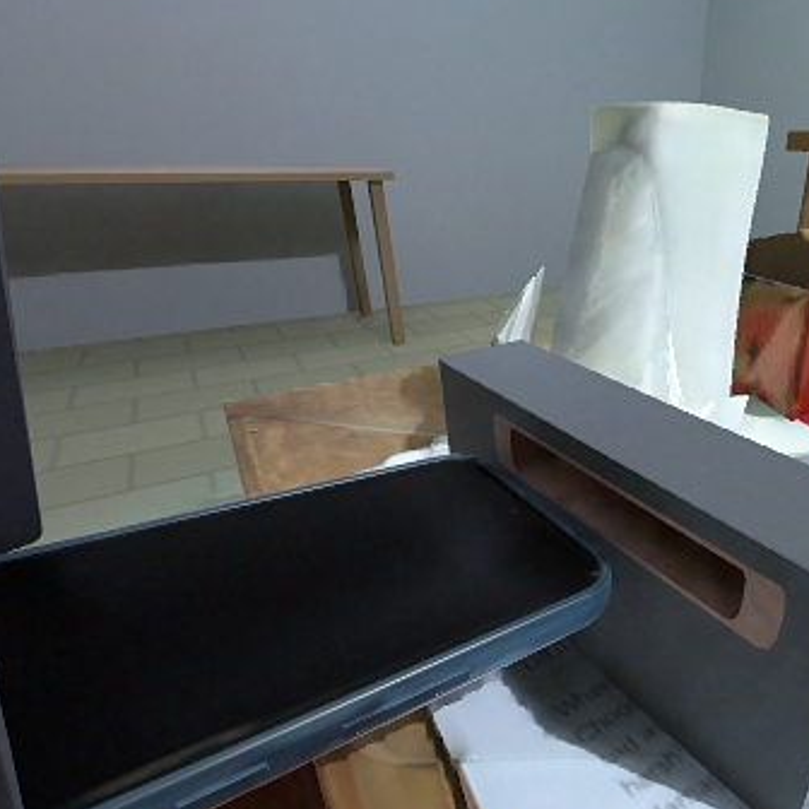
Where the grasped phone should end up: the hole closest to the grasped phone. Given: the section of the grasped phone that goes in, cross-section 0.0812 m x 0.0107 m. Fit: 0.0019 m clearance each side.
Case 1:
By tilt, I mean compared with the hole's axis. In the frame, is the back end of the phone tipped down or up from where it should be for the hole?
up
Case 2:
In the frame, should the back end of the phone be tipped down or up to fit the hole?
down
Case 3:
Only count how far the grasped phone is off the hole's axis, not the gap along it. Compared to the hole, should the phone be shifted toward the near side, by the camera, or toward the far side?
Toward the near side, 26.8 mm.
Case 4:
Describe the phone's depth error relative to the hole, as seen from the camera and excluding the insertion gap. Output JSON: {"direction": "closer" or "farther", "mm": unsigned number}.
{"direction": "farther", "mm": 26.8}
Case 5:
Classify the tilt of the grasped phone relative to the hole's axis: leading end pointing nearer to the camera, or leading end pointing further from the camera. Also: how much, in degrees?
further, 2°
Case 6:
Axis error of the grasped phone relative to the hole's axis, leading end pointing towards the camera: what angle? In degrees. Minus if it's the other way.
-2
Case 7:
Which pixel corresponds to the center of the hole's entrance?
(605, 509)
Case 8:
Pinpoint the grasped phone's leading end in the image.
(540, 514)
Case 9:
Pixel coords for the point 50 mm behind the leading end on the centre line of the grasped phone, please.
(361, 573)
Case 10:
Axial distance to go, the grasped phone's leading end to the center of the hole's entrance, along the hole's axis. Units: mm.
3.0 mm
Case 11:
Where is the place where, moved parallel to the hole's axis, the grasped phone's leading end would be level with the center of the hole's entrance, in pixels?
(548, 511)
